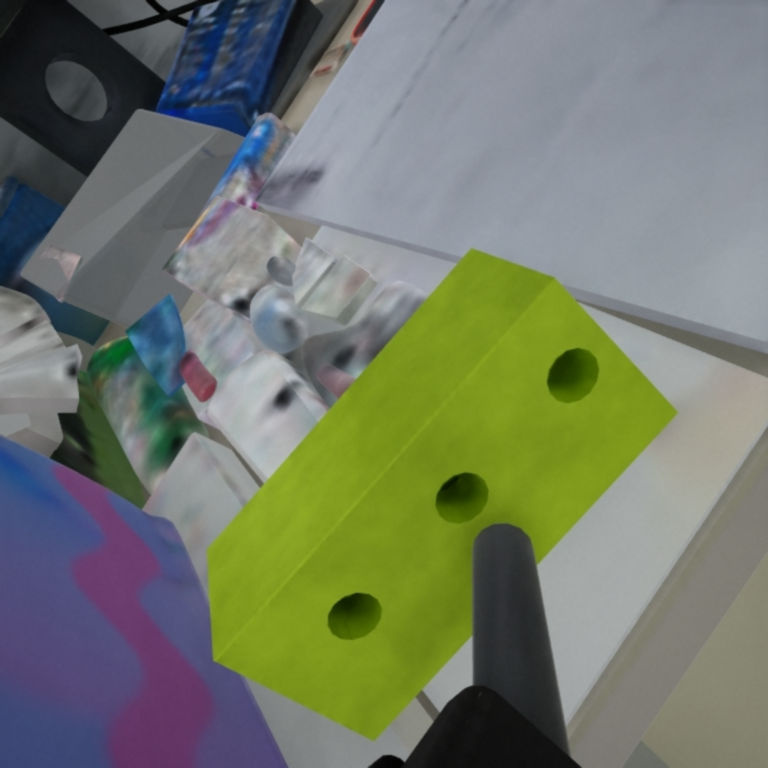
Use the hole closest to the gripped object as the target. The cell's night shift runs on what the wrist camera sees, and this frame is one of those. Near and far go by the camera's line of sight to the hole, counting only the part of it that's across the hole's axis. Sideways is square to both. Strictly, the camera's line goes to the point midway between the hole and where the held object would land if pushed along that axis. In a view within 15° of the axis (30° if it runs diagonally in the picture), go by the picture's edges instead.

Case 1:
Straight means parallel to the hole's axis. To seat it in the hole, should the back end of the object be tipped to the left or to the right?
right
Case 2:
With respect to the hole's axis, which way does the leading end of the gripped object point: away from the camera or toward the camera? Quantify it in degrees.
Away, 17°
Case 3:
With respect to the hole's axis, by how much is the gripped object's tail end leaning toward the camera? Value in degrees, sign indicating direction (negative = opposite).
17
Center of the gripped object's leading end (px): (502, 547)
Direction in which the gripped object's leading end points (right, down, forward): [0.12, -0.27, 0.96]
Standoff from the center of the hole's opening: 16 mm
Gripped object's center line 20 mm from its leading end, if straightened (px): (572, 635)
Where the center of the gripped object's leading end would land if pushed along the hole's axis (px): (463, 498)
